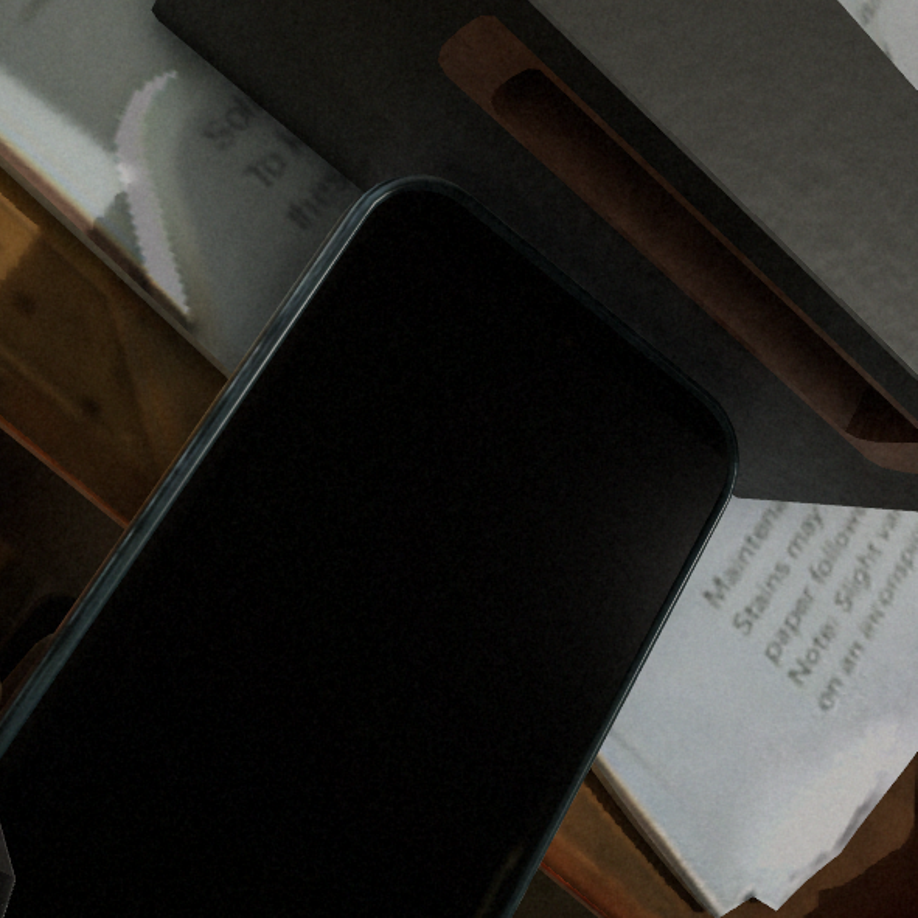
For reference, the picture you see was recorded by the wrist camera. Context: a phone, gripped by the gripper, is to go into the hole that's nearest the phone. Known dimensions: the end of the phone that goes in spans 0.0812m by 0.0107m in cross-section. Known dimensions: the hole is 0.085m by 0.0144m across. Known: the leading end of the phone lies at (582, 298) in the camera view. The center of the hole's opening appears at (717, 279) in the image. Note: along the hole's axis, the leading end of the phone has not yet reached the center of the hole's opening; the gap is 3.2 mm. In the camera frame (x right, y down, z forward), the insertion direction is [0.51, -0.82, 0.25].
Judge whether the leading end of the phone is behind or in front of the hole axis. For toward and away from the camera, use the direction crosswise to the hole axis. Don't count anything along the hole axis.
Behind
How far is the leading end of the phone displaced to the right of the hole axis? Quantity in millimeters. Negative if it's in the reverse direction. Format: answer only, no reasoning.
-16.4
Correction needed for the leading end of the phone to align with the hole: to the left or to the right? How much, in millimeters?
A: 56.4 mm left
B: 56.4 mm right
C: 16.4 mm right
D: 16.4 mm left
C
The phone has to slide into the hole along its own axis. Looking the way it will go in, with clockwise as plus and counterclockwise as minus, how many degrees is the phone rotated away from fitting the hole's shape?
-3°
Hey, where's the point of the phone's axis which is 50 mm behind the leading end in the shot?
(429, 556)
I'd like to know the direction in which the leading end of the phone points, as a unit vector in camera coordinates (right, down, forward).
[0.51, -0.82, 0.24]
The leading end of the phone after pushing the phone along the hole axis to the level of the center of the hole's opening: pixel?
(591, 283)
